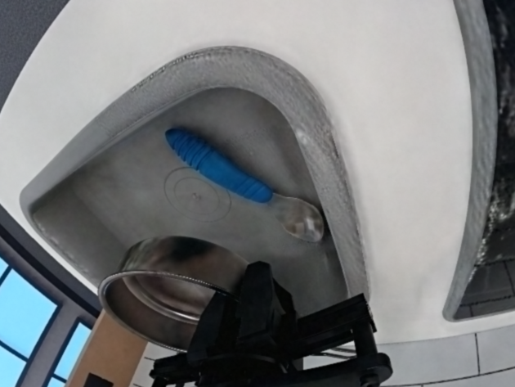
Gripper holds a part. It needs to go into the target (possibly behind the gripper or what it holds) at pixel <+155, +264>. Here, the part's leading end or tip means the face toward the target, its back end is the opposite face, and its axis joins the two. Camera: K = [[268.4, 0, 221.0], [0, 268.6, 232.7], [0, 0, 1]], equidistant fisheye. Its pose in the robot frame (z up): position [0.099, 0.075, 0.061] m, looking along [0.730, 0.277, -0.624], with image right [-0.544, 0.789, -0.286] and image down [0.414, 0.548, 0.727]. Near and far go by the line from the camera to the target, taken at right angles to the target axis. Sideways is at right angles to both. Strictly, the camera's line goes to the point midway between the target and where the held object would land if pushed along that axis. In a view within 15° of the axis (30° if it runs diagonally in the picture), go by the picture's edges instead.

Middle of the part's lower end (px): (193, 283)
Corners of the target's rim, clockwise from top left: (18, 211), (260, 51), (358, 322), (134, 315)
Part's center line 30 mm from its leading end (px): (181, 328)
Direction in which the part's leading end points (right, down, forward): [0.16, -0.70, 0.69]
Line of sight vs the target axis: 63 degrees
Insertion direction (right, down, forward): [0.29, -0.73, 0.62]
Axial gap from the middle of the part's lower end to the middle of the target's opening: 6.7 mm
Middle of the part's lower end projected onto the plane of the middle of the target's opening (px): (197, 274)
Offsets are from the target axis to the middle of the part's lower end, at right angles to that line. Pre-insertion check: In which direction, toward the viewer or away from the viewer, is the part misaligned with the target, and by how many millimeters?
Toward the viewer, 11.8 mm
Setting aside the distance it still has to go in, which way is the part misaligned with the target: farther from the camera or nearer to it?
Nearer
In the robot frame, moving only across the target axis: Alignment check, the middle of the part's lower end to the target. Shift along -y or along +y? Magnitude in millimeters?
-y, 22.7 mm
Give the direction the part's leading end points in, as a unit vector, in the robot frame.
[0.13, -0.06, -0.99]
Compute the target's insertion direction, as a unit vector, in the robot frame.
[0.00, 0.00, -1.00]
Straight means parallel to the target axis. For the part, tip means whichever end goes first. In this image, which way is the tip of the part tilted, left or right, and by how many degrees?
Left, 5 degrees
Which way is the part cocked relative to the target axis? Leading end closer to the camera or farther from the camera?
Farther
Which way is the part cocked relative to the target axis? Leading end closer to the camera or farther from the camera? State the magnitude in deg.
Farther, 6 degrees
